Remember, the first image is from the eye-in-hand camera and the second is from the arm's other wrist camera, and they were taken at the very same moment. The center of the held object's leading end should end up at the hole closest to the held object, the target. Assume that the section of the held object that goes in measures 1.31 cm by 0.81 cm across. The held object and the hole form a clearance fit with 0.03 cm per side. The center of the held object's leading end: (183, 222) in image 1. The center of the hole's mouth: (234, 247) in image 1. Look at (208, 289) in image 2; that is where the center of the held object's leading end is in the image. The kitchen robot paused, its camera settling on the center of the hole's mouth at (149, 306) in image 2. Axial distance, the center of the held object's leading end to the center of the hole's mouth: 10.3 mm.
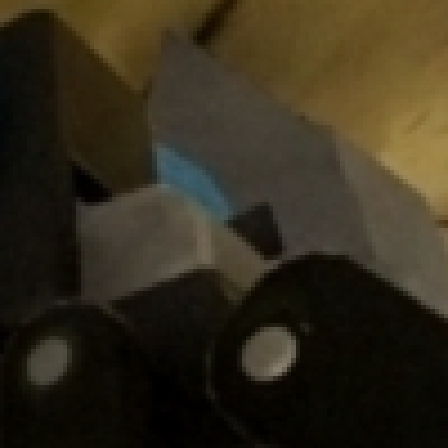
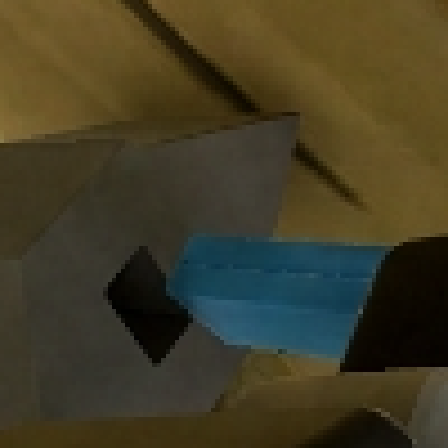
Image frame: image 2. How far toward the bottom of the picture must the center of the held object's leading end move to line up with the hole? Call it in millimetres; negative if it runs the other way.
3
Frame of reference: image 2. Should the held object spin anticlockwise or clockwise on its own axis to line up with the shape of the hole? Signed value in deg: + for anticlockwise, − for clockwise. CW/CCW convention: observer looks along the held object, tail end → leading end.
-14
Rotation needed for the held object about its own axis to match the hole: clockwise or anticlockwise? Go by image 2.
Clockwise
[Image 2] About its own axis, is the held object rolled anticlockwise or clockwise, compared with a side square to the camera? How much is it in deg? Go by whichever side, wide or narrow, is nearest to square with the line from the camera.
27 degrees clockwise
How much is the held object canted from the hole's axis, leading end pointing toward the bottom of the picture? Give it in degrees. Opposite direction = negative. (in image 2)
-1
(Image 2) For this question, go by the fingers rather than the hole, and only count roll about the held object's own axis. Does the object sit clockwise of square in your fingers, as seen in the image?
No
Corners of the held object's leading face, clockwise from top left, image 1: (133, 229), (207, 170), (235, 214), (159, 274)
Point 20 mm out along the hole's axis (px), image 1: (162, 211)
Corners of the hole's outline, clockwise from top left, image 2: (143, 242), (193, 318), (156, 369), (102, 292)
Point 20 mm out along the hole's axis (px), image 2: (265, 318)
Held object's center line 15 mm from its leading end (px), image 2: (301, 299)
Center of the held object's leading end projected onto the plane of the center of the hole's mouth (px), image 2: (151, 284)
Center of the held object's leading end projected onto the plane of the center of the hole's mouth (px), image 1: (219, 240)
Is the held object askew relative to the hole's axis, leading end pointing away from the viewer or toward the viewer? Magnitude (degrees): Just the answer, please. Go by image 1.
1 degree away
